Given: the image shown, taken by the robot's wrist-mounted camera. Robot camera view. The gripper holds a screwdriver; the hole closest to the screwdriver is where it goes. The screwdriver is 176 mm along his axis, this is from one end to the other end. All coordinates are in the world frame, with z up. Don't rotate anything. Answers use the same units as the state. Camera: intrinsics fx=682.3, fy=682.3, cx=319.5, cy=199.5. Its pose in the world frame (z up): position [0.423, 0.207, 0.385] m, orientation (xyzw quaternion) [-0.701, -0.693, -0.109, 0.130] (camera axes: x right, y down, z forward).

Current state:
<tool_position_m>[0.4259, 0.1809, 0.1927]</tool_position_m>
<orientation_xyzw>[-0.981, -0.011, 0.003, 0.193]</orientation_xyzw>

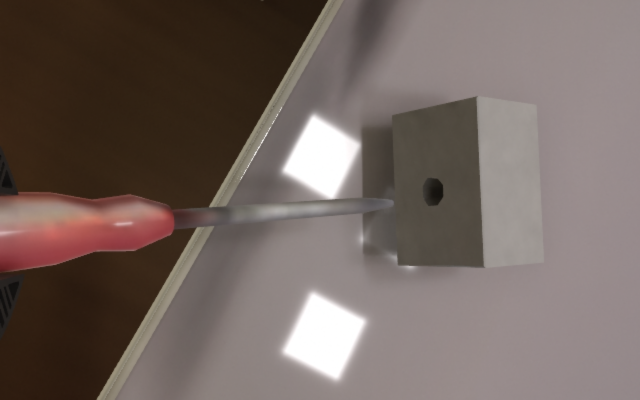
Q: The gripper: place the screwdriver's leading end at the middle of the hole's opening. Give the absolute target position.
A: [0.4211, 0.2041, 0.1831]
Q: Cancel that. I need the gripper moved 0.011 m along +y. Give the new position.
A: [0.4259, 0.1919, 0.1927]
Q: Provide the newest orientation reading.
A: [-0.981, -0.011, 0.003, 0.193]
